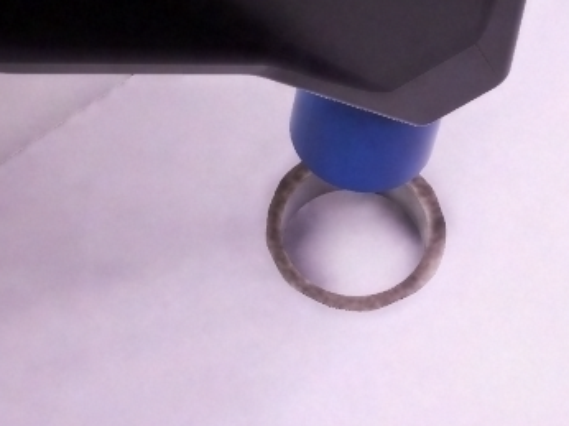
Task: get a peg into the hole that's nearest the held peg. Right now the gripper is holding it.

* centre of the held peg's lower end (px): (361, 133)
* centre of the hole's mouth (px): (355, 228)
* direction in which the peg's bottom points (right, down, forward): [-0.19, 0.52, 0.83]
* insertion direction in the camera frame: [-0.10, 0.42, 0.90]
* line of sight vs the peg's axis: 34°
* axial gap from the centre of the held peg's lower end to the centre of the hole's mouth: 33.2 mm
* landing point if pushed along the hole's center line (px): (350, 257)

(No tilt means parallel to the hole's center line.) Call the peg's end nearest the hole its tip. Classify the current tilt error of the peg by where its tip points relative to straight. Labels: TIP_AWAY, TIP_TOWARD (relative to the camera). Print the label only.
TIP_TOWARD

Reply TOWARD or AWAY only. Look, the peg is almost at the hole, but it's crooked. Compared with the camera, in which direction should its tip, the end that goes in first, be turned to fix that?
AWAY

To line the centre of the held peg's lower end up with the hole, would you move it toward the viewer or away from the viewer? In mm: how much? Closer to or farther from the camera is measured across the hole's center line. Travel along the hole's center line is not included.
away, 3.9 mm

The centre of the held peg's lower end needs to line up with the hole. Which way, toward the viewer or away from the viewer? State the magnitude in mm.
away, 3.9 mm
